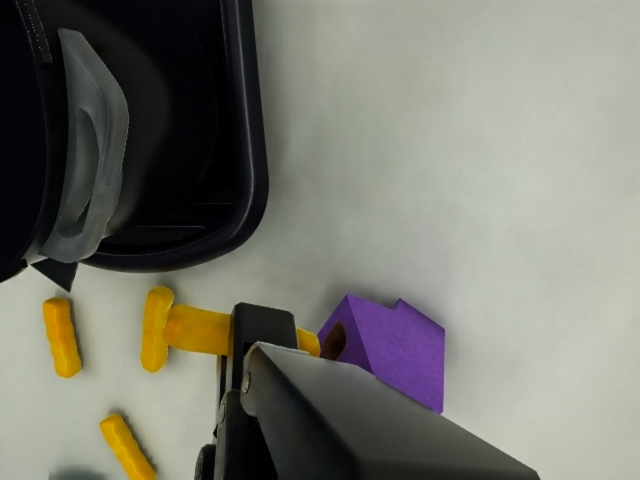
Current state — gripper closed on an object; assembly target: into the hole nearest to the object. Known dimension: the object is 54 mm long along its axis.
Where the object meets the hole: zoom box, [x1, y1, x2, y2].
[180, 270, 380, 470]
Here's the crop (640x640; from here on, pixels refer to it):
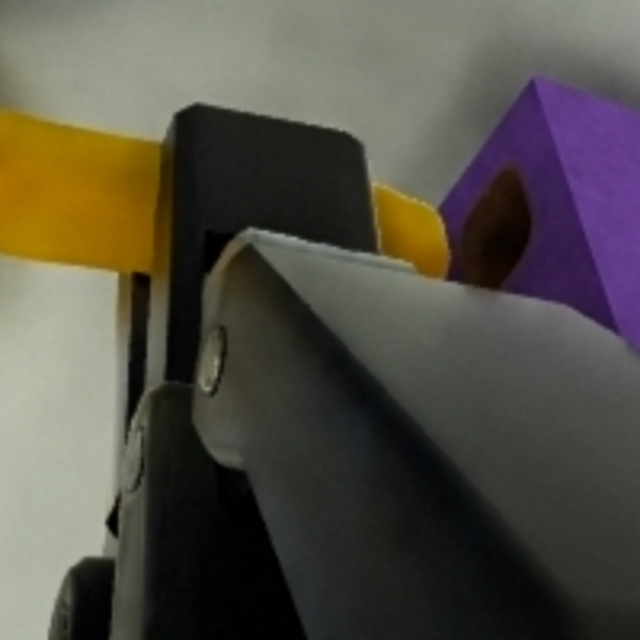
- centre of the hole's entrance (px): [494, 235]
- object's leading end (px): [436, 265]
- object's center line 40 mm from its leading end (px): [89, 197]
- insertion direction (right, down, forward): [0.85, 0.35, 0.38]
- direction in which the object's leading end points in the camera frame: [0.91, 0.27, 0.33]
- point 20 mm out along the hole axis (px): [351, 192]
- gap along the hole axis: 10.3 mm
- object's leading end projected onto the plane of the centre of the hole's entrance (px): [511, 286]

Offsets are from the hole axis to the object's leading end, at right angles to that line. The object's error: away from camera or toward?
Toward the camera.

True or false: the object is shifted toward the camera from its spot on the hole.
True

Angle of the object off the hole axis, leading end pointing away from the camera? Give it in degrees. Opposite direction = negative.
-5

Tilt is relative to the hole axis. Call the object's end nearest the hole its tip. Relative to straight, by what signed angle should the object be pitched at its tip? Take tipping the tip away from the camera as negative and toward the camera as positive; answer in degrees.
-5°

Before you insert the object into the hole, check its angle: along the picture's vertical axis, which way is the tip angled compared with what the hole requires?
Up

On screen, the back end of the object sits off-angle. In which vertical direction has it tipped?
Down
